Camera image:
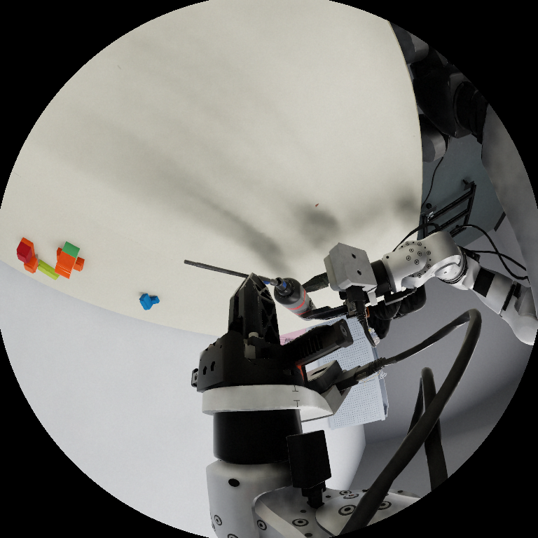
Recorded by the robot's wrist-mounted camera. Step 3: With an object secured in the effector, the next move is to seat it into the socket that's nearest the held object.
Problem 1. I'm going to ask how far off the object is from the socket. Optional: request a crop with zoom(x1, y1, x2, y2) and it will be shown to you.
zoom(210, 220, 310, 320)
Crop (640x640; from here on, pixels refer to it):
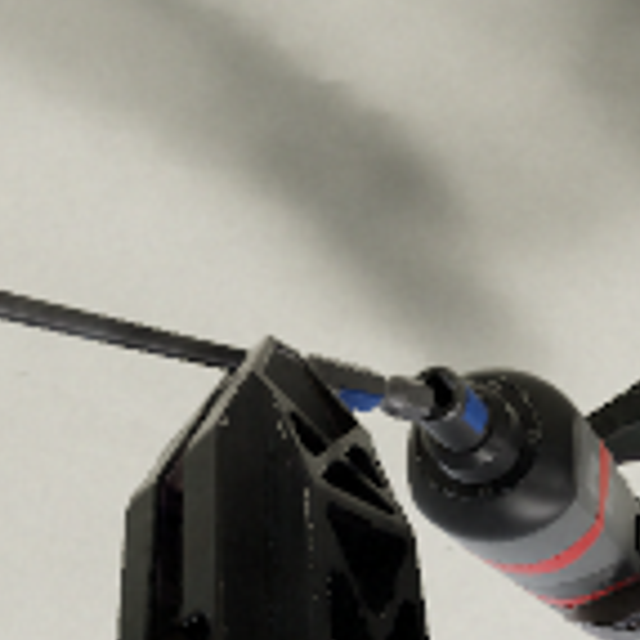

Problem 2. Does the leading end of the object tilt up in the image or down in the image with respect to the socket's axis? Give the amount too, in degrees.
Up, 7°

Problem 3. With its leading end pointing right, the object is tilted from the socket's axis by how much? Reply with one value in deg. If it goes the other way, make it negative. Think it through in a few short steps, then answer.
Leading end at (420, 402)
50 mm back along its center line: (182, 347)
If it were straight, that would be at (288, 271)
The difference has a component of 118.4 px left
At about 6.85 px/mm, that's 118.4 / 6.85 = 17.3 mm
Its tail end leans asin(17.3 / 50) = 20° that way, so its leading end points right
=> 20

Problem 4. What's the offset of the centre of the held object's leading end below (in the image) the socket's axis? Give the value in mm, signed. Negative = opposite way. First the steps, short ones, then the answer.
Leading end at (420, 402), socket at (433, 393)
Gap along the axis ≈ 3.3 mm
Pushed straight in, it lands at (427, 408)
Its miss has a component of 14.0 px down in the image
Scale that way ≈ 5.64 px/mm
Offset = 14.0 / 5.64 = 2.5 mm
=> 2.5
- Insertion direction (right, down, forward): [0.37, 0.40, 0.84]
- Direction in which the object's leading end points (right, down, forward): [0.66, 0.20, 0.72]
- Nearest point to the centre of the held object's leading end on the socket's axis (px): (427, 386)
